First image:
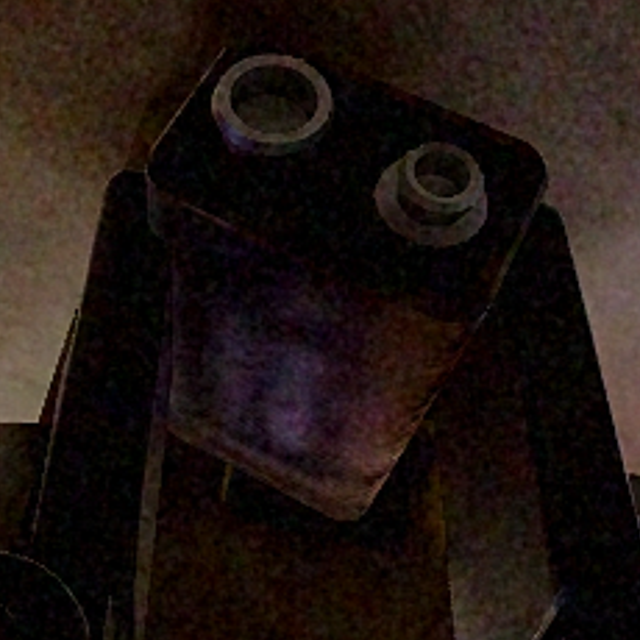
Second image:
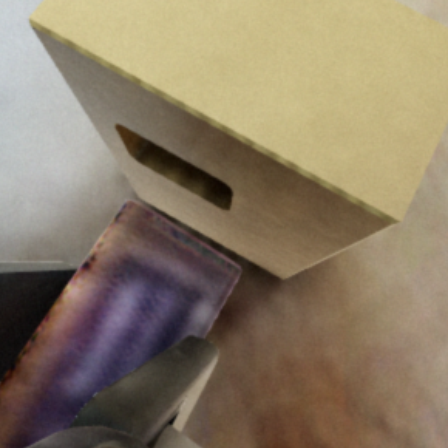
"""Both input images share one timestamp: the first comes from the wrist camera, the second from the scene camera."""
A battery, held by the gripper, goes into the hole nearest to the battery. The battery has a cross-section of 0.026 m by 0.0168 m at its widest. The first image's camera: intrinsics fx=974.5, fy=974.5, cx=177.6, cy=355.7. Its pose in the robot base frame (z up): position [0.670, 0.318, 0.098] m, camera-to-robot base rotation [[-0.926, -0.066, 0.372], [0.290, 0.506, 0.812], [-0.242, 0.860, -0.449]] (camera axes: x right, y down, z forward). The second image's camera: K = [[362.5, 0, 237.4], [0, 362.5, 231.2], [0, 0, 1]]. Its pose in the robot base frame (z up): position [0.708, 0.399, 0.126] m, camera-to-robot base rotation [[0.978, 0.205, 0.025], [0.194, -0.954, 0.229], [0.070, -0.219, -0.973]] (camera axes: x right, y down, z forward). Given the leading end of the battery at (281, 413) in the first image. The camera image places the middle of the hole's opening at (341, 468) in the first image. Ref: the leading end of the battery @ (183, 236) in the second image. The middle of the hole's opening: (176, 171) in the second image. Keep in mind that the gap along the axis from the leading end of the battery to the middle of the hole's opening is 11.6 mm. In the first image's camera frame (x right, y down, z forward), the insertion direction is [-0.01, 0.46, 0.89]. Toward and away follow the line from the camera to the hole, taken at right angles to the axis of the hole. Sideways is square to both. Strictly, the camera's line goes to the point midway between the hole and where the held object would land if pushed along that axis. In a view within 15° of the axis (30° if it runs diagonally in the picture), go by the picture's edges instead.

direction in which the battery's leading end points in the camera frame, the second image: [0.49, -0.84, 0.24]
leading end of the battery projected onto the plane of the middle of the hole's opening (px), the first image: (271, 452)
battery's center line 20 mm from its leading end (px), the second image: (128, 324)
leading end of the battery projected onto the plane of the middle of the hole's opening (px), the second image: (211, 190)
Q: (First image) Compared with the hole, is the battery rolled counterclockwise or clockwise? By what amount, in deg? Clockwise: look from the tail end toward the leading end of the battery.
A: 15° clockwise
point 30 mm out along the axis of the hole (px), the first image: (392, 354)
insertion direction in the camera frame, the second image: [0.49, -0.84, 0.22]
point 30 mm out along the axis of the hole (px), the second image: (95, 294)
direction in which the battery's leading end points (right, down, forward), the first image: [-0.01, 0.45, 0.89]
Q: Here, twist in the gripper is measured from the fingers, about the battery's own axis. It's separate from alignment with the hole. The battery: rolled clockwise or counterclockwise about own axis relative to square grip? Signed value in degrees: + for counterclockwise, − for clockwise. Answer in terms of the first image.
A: -24
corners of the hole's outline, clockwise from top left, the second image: (110, 119), (233, 187), (229, 213), (131, 158)
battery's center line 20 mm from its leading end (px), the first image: (304, 329)
